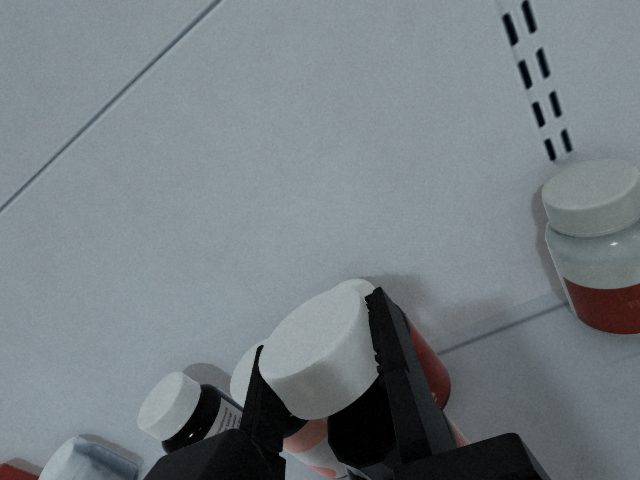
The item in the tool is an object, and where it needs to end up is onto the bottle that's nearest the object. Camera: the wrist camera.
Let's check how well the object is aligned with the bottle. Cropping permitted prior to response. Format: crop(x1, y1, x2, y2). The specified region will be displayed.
crop(200, 170, 510, 480)
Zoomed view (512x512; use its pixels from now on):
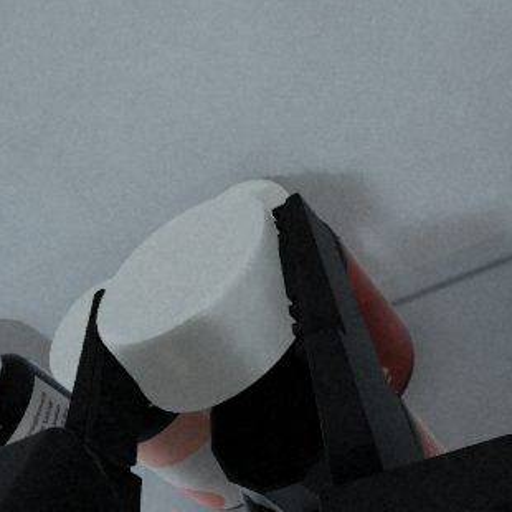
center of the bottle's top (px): (271, 408)
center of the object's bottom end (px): (223, 319)
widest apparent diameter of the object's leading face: 209 px
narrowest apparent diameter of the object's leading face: 116 px
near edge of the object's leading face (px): (277, 361)
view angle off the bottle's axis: 39.0°
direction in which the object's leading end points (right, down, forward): [0.56, 0.79, 0.25]
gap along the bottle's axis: 42.7 mm
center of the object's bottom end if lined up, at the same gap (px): (183, 328)
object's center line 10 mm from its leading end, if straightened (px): (199, 295)
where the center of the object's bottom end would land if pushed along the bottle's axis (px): (309, 403)
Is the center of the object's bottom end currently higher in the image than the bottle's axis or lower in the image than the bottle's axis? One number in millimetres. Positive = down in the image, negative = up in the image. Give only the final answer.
-7.9
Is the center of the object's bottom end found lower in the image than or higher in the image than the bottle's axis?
higher
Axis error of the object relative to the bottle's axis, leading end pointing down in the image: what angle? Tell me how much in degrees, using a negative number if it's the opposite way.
+7.1
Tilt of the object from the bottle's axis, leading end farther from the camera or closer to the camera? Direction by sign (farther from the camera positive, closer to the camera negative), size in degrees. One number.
-10.2
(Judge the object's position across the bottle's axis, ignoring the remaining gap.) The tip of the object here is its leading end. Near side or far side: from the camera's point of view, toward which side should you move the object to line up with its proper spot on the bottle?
Far side
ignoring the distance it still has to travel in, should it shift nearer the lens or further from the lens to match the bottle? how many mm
further from the lens, 8.9 mm
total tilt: 12.4°
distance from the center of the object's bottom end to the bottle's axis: 11.9 mm
